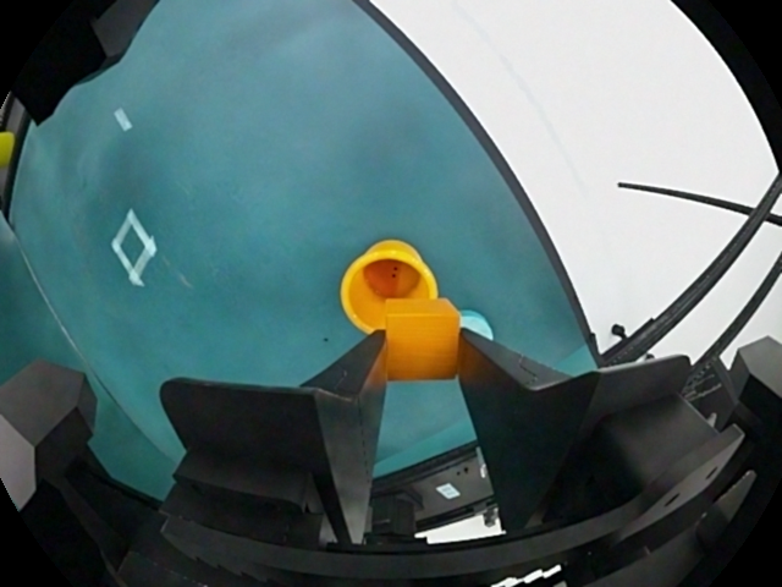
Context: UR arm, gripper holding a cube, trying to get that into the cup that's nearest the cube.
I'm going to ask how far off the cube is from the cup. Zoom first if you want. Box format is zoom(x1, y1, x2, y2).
zoom(290, 170, 520, 400)
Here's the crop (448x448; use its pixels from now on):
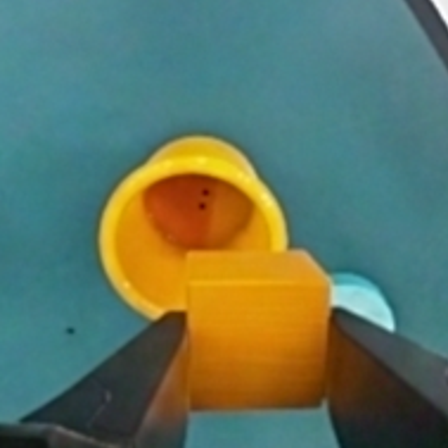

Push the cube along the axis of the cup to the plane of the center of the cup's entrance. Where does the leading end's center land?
(238, 216)

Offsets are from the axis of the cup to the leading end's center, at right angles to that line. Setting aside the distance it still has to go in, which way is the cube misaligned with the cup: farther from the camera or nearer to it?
Nearer

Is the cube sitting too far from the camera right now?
No

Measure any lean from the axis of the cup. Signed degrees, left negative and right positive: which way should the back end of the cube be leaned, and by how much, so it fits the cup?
-3°

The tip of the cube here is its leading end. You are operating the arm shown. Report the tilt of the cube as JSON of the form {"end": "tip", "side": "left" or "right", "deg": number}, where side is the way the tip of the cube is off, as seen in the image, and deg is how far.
{"end": "tip", "side": "left", "deg": 3}

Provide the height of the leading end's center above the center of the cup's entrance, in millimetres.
59 mm

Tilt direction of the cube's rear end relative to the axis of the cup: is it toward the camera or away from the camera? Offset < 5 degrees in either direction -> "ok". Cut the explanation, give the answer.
Toward

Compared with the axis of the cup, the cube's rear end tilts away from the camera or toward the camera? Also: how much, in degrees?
Toward, 11 degrees

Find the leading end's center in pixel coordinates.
(245, 307)

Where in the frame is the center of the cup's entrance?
(192, 248)

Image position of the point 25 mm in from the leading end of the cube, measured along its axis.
(258, 349)

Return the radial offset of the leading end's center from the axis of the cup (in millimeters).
18 mm
